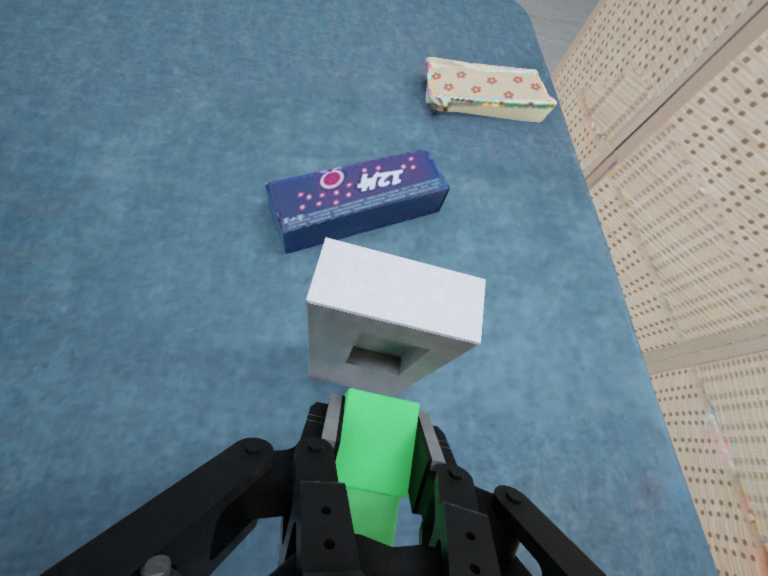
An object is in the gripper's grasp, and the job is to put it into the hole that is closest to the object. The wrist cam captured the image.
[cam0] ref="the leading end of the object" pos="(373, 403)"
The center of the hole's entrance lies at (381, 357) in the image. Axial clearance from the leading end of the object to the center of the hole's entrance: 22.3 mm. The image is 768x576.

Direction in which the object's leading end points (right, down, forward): [0.18, -0.88, 0.43]
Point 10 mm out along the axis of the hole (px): (378, 376)
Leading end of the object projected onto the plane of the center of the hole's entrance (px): (381, 359)
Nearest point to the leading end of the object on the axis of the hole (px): (373, 401)

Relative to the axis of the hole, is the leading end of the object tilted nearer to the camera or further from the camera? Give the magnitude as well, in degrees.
0°

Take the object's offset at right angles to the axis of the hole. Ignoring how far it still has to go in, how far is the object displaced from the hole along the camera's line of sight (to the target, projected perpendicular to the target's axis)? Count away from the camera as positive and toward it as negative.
+4.4 mm

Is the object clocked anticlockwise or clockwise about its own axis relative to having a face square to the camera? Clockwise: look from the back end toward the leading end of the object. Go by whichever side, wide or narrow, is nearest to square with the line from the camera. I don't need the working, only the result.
Clockwise

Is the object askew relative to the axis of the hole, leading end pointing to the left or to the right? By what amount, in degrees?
0°
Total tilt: 0°
